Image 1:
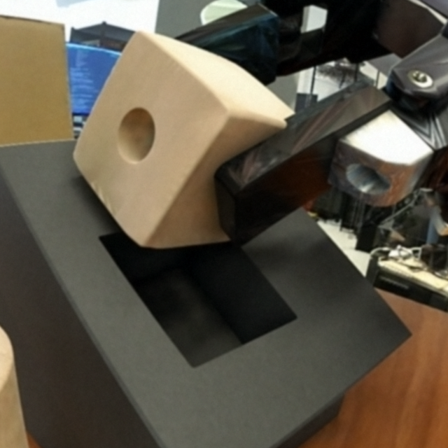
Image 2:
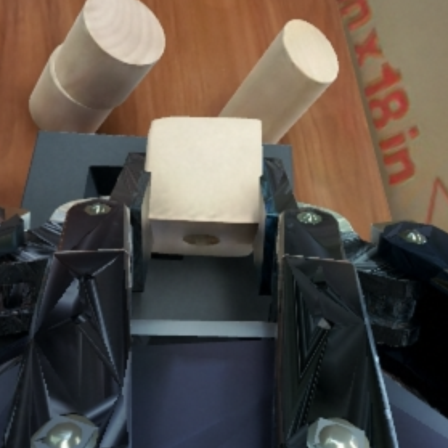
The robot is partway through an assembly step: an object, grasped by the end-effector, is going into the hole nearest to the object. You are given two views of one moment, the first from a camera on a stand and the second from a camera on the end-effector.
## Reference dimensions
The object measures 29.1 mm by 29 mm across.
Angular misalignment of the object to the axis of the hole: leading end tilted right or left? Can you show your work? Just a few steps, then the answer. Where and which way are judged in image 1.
Leading end at (154, 200)
30 mm back along its center line: (229, 80)
If it were straight, that would be at (216, 76)
The difference has a component of 12.5 px right
At about 5.52 px/mm, that's 12.5 / 5.52 = 2.3 mm
Its back end leans asin(2.3 / 30) = 4° that way, so its leading end points left
Final answer: Left
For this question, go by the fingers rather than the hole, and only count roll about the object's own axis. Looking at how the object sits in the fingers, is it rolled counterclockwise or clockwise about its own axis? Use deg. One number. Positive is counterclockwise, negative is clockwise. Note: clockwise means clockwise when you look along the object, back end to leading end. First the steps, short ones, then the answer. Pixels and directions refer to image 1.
Across its leading end, its midline runs from (123, 159) to (192, 247)
Square in the fingers, that would run from (122, 159) to (193, 247)
So it's rolled about 1° clockwise
Final answer: -1
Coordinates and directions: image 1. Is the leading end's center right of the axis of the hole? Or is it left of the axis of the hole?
Left
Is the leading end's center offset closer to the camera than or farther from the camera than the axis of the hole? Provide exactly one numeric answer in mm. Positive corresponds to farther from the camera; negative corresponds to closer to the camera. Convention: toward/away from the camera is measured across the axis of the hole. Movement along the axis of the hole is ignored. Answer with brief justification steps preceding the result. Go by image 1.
Image 1: leading end at (154, 200), hole at (203, 278)
Image 2: leading end at (202, 209), hole at (134, 209)
Let g be the gap along the axis, d the offset away from image 1's camera, and s the offset to the right in image 1
s ≈ -16.3 mm
In image 1 it looks 8.7 mm out along the axis: 0.76 g + 0.64 d + 0.08 s = 8.7
In image 2 it looks -3.5 mm out along the axis: 0.48 g - 0.82 d - 0.32 s = -3.5
Solving: g = 2.8 mm, d = 12.3 mm
Final answer: +12.3
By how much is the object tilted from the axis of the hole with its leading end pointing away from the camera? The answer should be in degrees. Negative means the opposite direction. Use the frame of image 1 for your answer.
-6
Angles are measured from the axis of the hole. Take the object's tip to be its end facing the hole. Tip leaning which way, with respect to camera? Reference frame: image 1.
Toward the camera.
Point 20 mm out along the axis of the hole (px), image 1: (252, 202)
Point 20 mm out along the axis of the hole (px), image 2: (127, 174)
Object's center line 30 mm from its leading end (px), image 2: (204, 165)
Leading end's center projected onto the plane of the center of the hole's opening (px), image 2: (201, 213)
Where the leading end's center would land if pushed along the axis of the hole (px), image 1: (150, 209)
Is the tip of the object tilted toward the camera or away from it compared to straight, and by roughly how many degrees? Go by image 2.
Away from the camera, 7°
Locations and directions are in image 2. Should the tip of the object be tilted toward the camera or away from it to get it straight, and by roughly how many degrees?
Toward the camera, 7°
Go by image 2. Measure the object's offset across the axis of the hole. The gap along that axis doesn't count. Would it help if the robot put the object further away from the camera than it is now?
Yes
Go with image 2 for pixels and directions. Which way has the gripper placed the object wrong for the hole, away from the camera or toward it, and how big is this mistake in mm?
Toward the camera, 2.8 mm.
